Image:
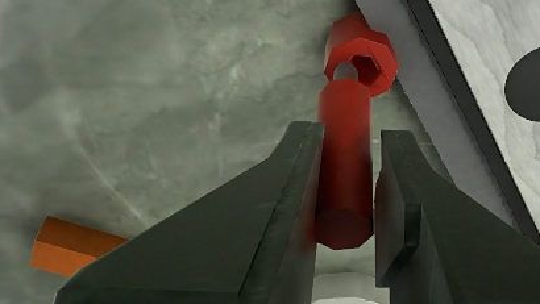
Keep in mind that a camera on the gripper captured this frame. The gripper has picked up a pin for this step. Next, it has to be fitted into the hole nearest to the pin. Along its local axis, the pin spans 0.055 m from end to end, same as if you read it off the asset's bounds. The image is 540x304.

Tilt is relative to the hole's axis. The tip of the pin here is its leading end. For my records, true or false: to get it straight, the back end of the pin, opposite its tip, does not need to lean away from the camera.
True
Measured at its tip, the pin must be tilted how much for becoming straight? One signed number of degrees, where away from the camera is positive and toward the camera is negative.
+4°
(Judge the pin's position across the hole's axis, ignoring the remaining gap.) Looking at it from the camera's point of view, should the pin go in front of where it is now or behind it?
behind
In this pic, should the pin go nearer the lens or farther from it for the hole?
Farther
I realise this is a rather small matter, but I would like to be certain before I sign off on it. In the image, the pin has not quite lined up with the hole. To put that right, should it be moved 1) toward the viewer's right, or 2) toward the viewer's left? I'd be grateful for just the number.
1
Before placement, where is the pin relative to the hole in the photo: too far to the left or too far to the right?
It's too far to the left.
